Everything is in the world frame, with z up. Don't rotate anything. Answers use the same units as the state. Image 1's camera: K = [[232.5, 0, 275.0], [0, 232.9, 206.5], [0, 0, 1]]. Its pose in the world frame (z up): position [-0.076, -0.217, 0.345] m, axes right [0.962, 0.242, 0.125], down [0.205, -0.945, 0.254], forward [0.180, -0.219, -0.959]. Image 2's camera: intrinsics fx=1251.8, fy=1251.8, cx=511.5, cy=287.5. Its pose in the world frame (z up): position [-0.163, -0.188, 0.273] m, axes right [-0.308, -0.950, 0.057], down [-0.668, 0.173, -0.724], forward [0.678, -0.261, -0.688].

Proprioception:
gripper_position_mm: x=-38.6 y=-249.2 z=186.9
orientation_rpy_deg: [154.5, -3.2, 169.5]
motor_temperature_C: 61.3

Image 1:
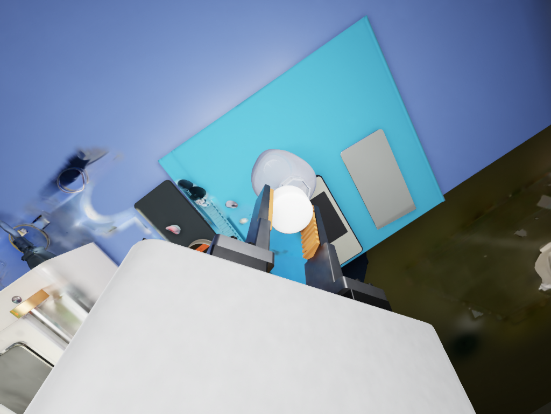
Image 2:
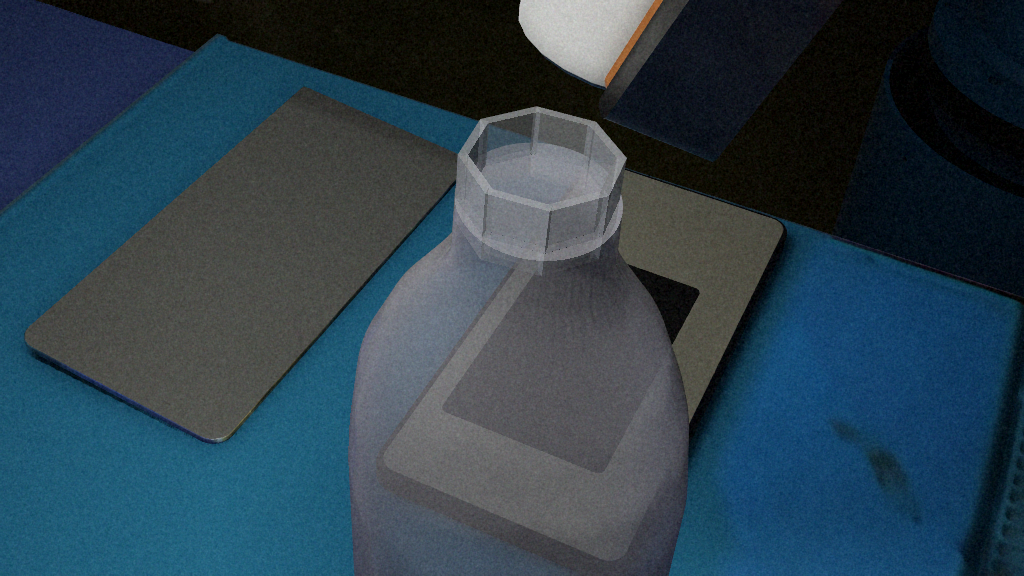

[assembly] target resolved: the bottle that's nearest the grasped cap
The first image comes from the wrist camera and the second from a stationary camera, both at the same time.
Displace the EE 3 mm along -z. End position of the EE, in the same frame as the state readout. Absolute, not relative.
x=-38.6 y=-249.2 z=183.9
